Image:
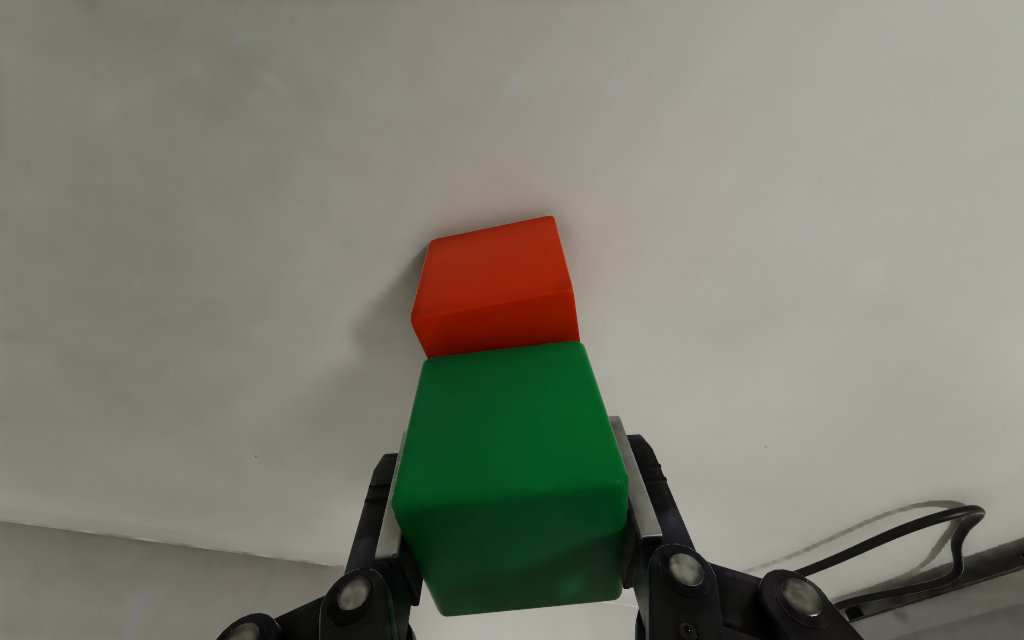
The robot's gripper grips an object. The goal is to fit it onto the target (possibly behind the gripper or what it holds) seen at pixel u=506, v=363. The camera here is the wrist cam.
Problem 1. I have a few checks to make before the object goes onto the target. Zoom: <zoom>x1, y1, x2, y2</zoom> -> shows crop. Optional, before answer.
<zoom>270, 130, 720, 580</zoom>
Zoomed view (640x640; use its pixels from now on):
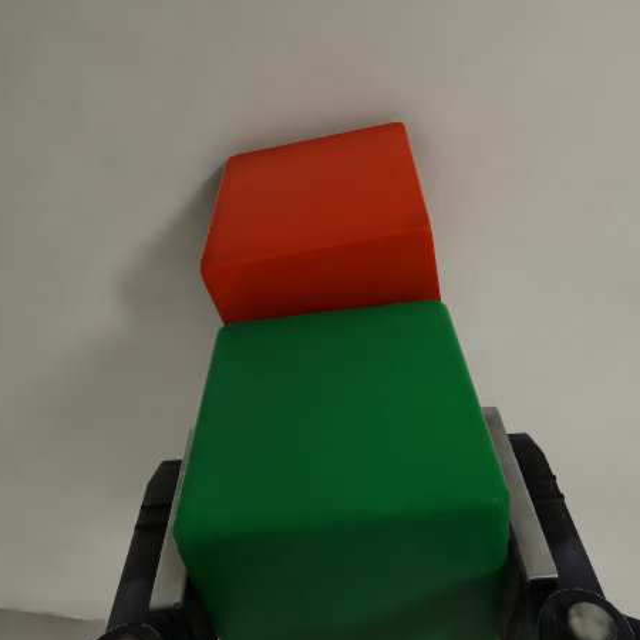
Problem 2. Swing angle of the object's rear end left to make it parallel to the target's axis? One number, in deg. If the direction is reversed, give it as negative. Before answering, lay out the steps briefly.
Leading end at [343, 394]
50 mm back along its center line: [354, 612]
If it were straight, that would be at [352, 630]
The difference has a component of 2.5 px right
At about 6.04 px/mm, that's 2.5 / 6.04 = 0.4 mm
Its rear end leans asin(0.4 / 50) = 0° that way
Final answer: 0
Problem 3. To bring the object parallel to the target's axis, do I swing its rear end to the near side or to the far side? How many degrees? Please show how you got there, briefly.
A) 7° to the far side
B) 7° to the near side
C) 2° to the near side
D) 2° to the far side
If it were straight, the object would be seen about 51° from end-on
It's seen about 44° from end-on
Its rear end leans 51 - 44 = 7° to the near side, so its leading end points to the far side
Final answer: A
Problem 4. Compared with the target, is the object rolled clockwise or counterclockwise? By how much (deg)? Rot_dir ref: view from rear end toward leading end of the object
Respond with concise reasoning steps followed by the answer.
Across its leading end, its midline runs from [240, 405] to [447, 382]
Matched to the target, that would run from [243, 412] to [446, 375]
So it's rolled about 5° clockwise
Final answer: 5° clockwise
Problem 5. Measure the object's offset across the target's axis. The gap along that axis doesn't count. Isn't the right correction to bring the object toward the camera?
Yes
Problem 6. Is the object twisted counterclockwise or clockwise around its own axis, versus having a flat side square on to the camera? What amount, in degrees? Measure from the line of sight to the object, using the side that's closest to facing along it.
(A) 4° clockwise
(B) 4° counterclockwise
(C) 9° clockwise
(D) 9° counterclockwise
B
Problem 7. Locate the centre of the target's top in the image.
[336, 331]
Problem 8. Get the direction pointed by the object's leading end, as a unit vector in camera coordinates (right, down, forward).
[-0.04, -0.53, 0.85]
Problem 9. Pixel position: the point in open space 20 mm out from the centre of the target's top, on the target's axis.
[339, 402]
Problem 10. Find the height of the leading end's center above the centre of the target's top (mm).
6.4
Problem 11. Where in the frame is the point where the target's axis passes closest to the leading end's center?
[337, 352]
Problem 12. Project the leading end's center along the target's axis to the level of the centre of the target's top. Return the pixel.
[342, 372]
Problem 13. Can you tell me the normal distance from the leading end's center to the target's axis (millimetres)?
14.5
